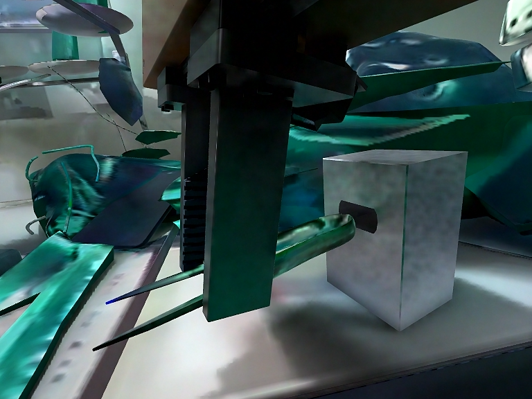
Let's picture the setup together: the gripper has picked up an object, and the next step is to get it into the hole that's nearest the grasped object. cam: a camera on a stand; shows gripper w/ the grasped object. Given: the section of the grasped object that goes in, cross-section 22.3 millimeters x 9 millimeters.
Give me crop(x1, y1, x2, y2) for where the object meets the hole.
crop(250, 100, 420, 270)
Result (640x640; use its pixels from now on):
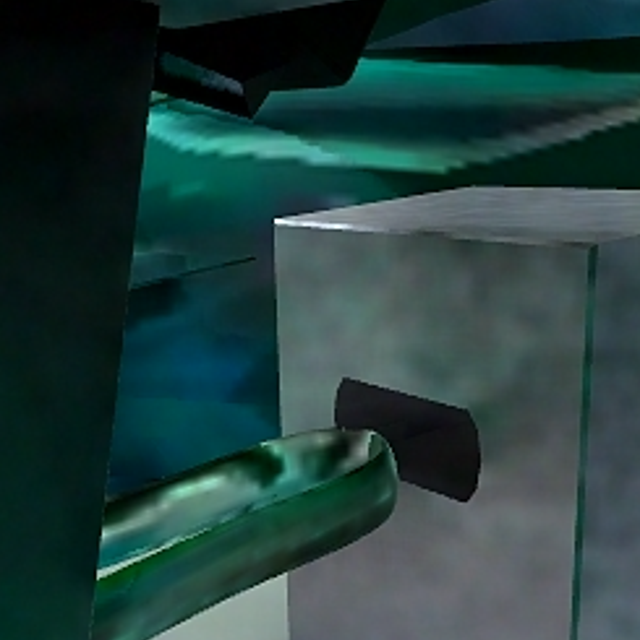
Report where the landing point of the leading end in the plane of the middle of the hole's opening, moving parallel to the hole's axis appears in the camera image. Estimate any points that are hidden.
[398, 454]
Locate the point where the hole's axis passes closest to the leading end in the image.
[384, 442]
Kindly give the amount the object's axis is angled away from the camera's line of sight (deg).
52°
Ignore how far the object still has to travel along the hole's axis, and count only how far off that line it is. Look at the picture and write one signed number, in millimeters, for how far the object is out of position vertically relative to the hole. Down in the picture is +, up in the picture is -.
+2.1 mm
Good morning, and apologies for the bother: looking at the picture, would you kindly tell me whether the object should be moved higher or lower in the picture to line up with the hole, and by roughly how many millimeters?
Higher, by 2.1 mm
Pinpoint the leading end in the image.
[381, 459]
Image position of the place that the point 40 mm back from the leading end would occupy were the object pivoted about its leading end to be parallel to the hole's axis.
[132, 539]
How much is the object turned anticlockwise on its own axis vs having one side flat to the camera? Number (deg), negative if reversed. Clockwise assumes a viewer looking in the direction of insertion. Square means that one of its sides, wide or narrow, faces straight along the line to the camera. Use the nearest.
-31
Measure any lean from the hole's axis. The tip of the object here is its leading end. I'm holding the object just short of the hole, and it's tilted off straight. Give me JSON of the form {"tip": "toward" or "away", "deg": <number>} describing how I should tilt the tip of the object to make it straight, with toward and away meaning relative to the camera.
{"tip": "away", "deg": 3}
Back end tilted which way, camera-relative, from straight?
Away from the camera.
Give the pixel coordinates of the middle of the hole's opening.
[401, 436]
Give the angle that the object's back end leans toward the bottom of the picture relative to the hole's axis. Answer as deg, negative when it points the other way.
4
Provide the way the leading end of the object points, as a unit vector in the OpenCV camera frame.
[0.88, -0.27, 0.39]
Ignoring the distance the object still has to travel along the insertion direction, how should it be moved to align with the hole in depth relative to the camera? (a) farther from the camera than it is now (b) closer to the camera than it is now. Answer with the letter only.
b
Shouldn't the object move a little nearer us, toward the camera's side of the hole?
Yes
